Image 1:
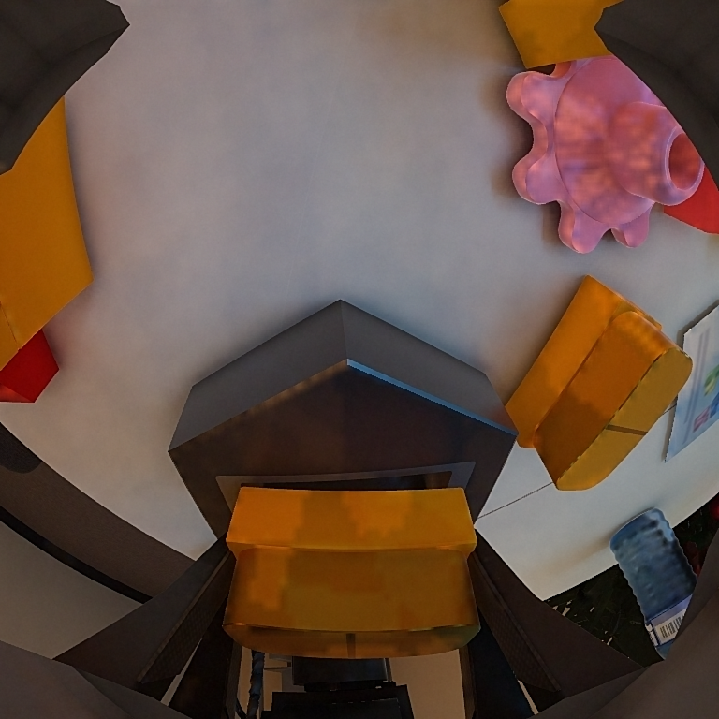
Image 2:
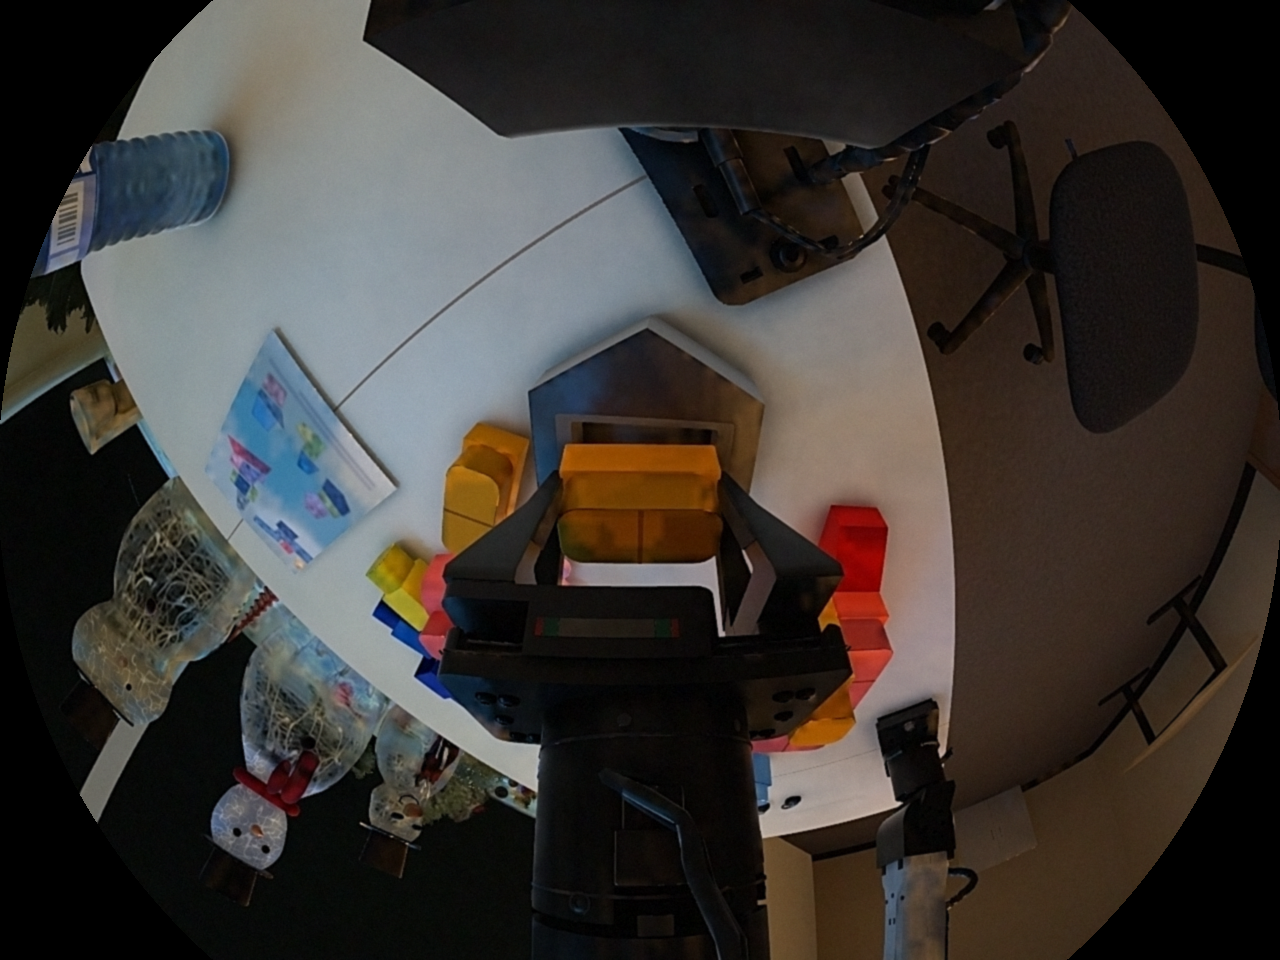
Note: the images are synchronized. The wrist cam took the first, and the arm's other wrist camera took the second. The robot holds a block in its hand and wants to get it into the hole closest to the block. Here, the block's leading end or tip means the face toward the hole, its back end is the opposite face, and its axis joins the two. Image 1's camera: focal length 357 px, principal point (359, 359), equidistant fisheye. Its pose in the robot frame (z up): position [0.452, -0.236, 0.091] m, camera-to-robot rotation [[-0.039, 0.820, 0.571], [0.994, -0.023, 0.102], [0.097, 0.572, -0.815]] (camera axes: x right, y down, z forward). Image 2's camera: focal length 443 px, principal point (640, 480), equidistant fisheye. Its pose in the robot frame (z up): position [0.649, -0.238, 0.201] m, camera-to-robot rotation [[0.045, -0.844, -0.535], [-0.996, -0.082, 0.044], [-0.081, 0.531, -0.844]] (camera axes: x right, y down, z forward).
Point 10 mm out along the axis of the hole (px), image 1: (350, 535)
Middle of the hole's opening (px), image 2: (642, 457)
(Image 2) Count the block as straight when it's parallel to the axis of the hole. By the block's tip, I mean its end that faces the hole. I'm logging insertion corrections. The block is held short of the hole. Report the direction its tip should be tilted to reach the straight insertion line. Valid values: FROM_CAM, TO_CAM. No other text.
FROM_CAM
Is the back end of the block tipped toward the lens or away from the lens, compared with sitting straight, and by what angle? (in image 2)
Away from the lens, 5°
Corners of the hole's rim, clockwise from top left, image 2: (570, 421), (718, 430), (710, 492), (574, 483)
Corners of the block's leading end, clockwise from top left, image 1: (239, 485), (464, 486), (444, 543), (260, 542)
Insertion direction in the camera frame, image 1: [-0.10, -0.57, 0.81]
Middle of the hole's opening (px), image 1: (347, 508)
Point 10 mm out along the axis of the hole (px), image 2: (640, 469)
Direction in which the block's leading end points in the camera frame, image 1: [-0.01, -0.50, 0.87]
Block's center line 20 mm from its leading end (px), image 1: (351, 580)
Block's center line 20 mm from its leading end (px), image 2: (640, 504)
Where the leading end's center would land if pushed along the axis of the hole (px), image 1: (350, 501)
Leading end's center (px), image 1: (351, 521)
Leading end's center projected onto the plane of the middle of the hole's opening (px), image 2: (640, 465)
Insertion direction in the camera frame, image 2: [0.08, -0.53, 0.84]
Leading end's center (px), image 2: (639, 473)
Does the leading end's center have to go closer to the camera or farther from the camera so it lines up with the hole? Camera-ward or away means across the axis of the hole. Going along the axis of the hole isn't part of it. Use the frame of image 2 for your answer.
Closer
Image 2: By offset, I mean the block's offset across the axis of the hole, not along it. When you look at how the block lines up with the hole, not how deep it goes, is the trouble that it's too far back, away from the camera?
Yes
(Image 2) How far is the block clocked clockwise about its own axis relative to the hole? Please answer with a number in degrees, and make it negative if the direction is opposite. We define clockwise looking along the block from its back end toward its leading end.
0
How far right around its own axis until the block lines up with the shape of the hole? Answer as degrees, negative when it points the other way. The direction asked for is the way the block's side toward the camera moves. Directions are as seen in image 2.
0
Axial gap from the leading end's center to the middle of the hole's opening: 7.3 mm
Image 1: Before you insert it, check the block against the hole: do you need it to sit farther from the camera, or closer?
Farther
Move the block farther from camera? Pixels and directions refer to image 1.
Yes
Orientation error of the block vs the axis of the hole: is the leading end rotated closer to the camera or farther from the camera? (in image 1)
Farther
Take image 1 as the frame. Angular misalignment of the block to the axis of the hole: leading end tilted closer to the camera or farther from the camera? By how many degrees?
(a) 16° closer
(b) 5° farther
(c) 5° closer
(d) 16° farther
b
